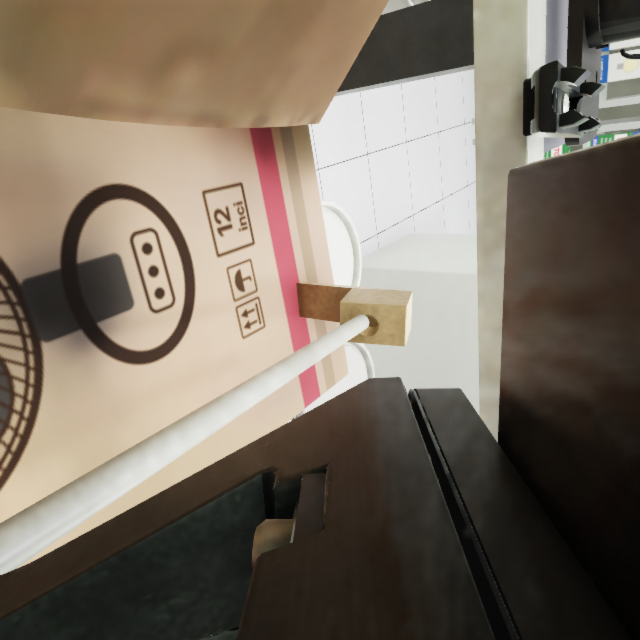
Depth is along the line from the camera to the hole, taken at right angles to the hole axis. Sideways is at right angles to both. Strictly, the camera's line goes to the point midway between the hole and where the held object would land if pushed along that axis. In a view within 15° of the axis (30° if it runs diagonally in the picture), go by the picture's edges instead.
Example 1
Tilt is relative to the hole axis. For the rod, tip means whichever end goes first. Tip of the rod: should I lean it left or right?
Left.

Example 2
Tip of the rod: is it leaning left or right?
Right.

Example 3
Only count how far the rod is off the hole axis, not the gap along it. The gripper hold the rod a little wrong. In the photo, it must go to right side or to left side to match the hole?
Right side

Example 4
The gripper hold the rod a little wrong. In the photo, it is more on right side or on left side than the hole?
Left side

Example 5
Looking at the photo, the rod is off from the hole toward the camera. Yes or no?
Yes

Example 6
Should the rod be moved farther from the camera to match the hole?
Yes
